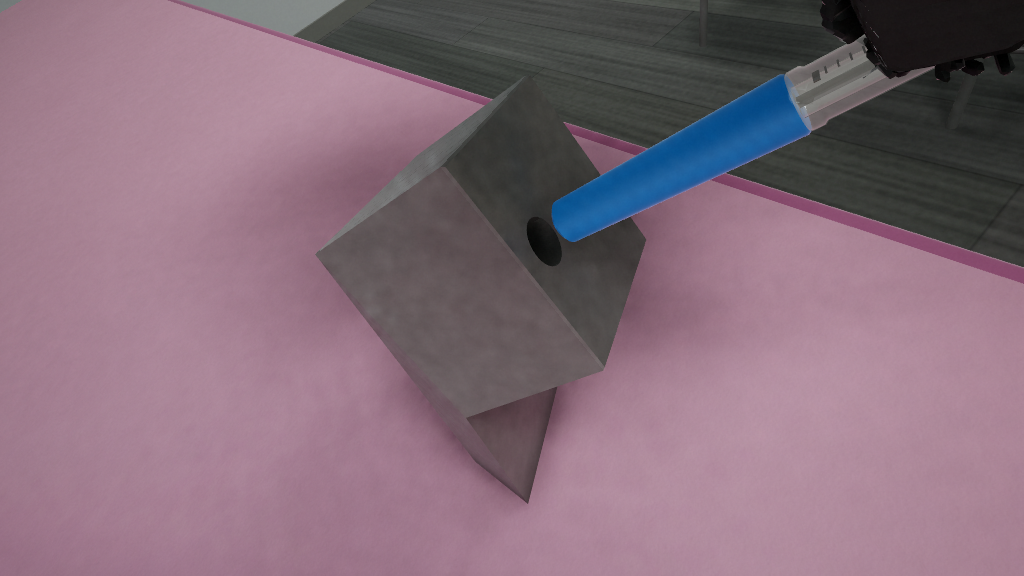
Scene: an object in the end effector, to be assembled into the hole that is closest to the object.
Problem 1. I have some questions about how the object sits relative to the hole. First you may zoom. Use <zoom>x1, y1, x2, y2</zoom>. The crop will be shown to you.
<zoom>390, 60, 720, 390</zoom>
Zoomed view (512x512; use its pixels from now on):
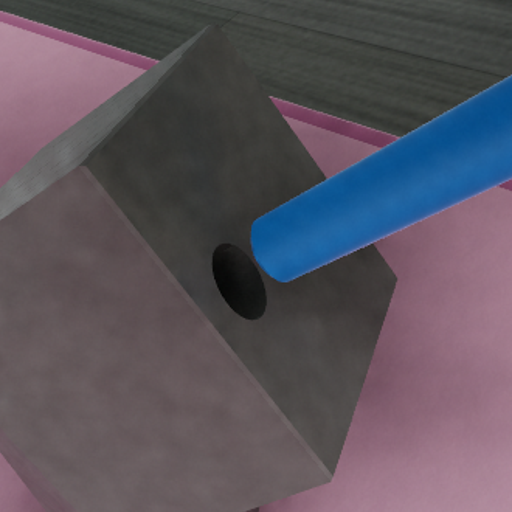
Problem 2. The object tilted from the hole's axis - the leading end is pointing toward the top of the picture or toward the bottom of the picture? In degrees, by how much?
up, 1°
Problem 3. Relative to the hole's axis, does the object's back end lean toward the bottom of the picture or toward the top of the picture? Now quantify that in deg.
down, 1°
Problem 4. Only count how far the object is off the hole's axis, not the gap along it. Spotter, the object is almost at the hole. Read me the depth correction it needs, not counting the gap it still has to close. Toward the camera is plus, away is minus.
-1 mm
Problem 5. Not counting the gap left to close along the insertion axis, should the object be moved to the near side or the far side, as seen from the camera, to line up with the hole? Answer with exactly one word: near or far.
far
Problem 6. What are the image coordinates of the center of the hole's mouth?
[239, 281]
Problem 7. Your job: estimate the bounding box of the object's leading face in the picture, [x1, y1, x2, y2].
[245, 221, 288, 285]
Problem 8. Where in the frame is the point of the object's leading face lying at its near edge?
[252, 260]
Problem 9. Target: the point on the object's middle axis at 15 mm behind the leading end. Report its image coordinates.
[382, 194]
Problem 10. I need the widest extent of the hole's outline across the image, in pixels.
84 px
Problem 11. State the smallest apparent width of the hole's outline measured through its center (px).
44 px
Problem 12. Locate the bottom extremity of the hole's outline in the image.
[259, 318]
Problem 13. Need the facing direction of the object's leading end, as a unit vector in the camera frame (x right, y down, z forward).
[-0.74, 0.35, 0.57]
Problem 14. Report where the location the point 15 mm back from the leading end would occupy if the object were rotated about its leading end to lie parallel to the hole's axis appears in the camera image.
[380, 193]
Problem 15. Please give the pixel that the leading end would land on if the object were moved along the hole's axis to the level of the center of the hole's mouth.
[231, 272]
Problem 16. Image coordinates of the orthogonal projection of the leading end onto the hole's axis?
[275, 262]
